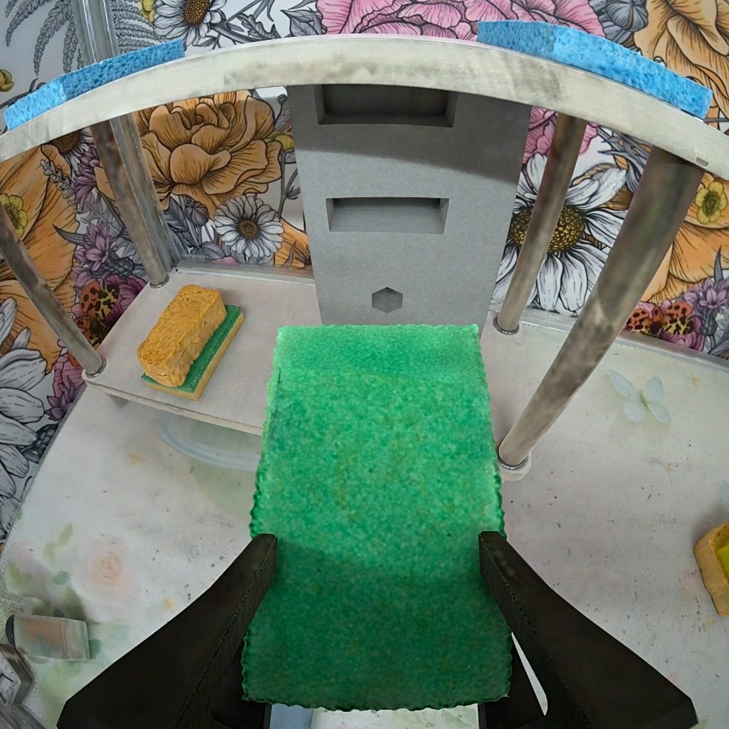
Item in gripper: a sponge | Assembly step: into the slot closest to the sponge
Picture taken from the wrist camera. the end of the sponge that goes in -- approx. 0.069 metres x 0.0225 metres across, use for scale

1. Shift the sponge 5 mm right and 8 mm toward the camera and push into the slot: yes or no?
No. That move goes the wrong way. Tilt the sponge's tail end 6 deg toward the camera, pivoting on its leading end. Move the sponge 5 mm right and 8 mm away from the camera. Then push it straight in.

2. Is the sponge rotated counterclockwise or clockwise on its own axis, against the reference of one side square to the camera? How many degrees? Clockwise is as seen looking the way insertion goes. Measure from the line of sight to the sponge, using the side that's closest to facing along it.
counterclockwise, 1 deg
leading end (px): (377, 341)
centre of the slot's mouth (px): (387, 215)
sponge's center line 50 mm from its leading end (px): (377, 479)
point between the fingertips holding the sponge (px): (377, 538)
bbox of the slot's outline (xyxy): [325, 198, 449, 234]
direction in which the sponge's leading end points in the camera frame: [0.02, -0.85, 0.53]
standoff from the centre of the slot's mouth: 108 mm
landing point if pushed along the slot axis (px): (379, 203)
